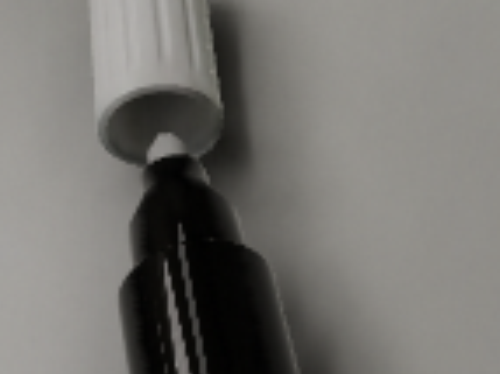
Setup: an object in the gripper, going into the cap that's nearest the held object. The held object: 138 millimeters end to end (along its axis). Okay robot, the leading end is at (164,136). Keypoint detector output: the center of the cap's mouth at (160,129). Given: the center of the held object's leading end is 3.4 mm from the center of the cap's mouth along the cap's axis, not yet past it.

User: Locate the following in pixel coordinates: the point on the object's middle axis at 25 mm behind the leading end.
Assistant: (203,322)
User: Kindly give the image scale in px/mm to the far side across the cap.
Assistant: 6.3
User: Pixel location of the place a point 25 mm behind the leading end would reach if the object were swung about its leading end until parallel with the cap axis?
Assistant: (185,337)
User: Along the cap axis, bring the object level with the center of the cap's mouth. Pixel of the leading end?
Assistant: (162,111)
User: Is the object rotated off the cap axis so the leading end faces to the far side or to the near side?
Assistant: Far side
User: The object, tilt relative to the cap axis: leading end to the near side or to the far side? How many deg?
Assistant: Far side, 4.3°
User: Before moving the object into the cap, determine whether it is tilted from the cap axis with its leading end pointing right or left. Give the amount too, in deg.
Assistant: Left, 4.0°
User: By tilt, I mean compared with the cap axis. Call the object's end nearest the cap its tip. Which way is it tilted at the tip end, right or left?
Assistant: left
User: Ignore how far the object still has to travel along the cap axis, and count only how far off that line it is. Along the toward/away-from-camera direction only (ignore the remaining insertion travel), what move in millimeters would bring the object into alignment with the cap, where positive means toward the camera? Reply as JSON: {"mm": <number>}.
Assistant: {"mm": -2.7}
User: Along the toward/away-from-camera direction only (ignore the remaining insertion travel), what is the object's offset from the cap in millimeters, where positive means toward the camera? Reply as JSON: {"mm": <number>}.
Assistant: {"mm": 2.7}
